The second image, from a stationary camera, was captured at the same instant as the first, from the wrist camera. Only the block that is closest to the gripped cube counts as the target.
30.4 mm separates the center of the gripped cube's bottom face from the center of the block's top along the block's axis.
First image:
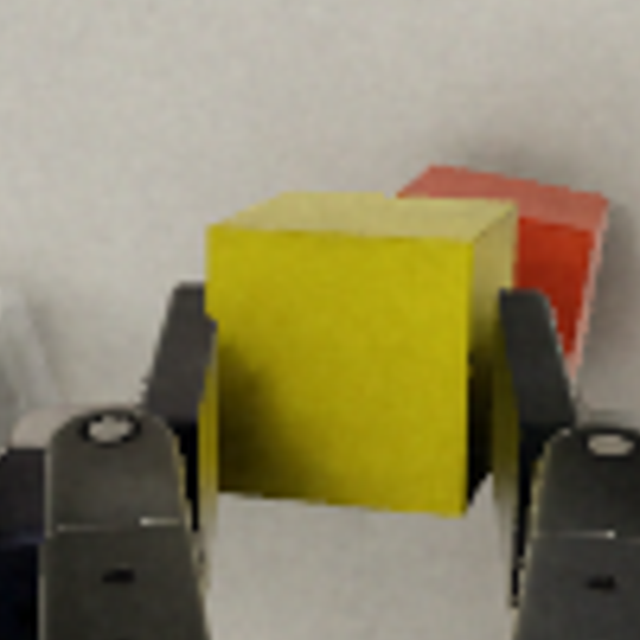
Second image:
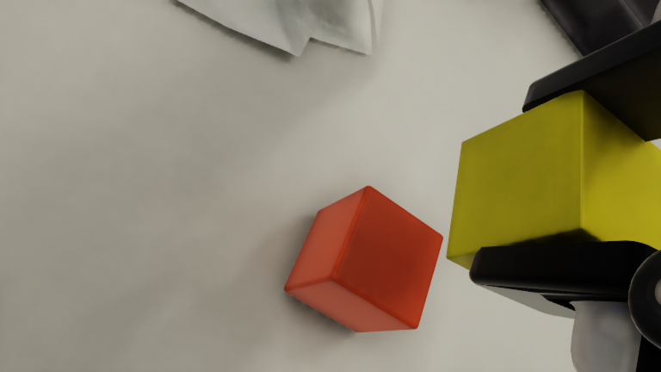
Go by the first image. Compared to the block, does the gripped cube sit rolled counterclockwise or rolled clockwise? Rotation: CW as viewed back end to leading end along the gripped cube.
counterclockwise
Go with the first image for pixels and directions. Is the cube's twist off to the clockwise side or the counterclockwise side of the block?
counterclockwise
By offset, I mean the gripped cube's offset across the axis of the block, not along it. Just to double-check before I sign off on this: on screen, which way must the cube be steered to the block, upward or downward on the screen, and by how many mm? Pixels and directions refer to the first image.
Downward, 6.8 mm
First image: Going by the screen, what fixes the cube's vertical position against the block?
Bring it lower
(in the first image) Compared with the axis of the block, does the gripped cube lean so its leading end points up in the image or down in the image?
down
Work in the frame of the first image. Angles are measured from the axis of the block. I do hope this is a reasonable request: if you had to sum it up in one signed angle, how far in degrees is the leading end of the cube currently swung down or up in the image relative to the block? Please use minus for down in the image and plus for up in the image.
-2°
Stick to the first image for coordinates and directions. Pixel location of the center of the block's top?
(474, 311)
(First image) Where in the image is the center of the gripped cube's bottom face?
(397, 315)
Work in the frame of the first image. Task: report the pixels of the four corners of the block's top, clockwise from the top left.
(389, 192), (594, 232), (558, 428), (360, 386)
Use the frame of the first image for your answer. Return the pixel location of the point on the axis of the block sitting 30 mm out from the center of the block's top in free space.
(432, 368)
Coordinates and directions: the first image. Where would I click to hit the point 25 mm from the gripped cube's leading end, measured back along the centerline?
(345, 362)
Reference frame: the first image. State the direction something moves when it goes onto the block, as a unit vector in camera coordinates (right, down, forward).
[0.16, -0.23, 0.96]
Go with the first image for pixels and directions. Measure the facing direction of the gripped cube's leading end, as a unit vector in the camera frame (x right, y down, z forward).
[0.17, -0.20, 0.97]
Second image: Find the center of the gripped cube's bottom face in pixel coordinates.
(500, 224)
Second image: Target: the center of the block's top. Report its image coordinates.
(393, 254)
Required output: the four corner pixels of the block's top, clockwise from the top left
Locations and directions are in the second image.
(369, 182), (446, 235), (420, 331), (331, 277)
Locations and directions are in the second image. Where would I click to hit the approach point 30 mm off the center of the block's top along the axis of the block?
(475, 231)
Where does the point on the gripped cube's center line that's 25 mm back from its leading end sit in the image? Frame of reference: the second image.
(607, 195)
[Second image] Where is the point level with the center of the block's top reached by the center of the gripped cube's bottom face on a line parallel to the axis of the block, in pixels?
(415, 248)
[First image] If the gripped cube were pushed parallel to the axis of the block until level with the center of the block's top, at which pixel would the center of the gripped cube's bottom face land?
(444, 264)
